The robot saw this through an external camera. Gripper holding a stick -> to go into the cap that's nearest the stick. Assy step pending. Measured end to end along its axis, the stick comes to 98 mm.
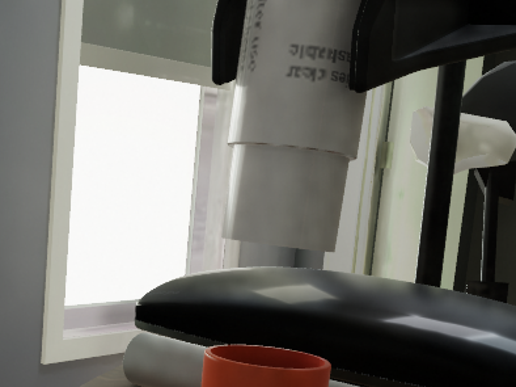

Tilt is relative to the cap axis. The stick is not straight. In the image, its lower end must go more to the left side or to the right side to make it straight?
right

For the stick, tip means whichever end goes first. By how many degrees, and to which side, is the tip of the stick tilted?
2.2° to the left

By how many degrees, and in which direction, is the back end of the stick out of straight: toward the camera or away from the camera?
2.0°, away from the camera

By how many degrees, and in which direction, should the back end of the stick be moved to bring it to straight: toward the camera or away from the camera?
2.0°, toward the camera
